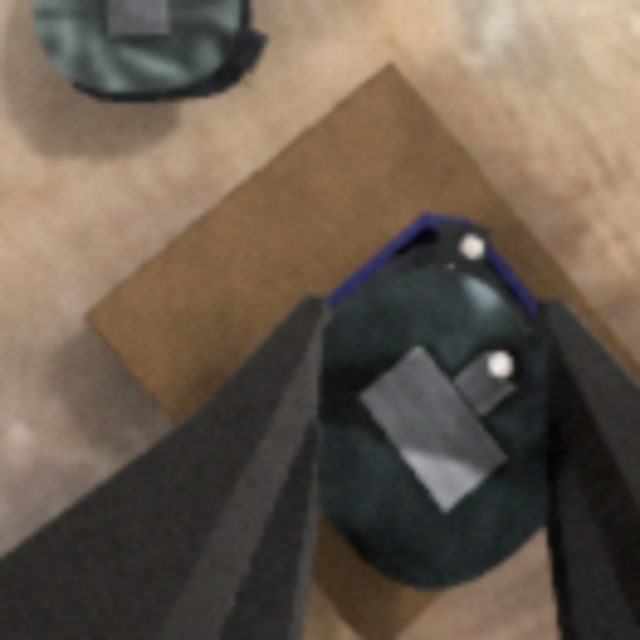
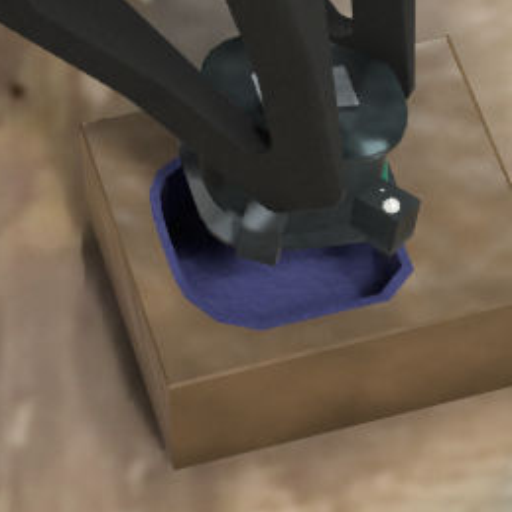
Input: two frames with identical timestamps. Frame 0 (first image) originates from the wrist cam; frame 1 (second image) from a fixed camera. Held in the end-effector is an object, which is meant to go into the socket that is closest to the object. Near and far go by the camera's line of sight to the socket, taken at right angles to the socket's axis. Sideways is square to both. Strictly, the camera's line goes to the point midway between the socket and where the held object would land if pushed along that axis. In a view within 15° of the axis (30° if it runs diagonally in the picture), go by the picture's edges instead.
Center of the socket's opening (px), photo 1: [428, 375]
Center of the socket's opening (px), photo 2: [276, 227]
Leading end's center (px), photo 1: [442, 381]
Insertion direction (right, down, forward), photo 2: [0.08, 0.58, 0.81]
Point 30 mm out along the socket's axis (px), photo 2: [272, 119]
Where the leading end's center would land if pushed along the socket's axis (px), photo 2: [291, 231]
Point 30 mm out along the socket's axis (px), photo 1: [468, 445]

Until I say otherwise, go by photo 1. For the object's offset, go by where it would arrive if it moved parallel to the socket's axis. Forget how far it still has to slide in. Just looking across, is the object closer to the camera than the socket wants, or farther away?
closer

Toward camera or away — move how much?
3 mm away from the camera.

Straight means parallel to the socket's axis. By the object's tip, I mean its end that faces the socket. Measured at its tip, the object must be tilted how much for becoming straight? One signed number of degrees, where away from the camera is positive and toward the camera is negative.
-10°
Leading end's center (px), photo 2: [290, 185]
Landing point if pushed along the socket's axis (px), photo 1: [427, 357]
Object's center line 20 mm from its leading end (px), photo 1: [443, 414]

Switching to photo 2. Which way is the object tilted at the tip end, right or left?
Left

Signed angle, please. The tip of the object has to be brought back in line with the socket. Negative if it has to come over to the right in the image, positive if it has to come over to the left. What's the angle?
-9°
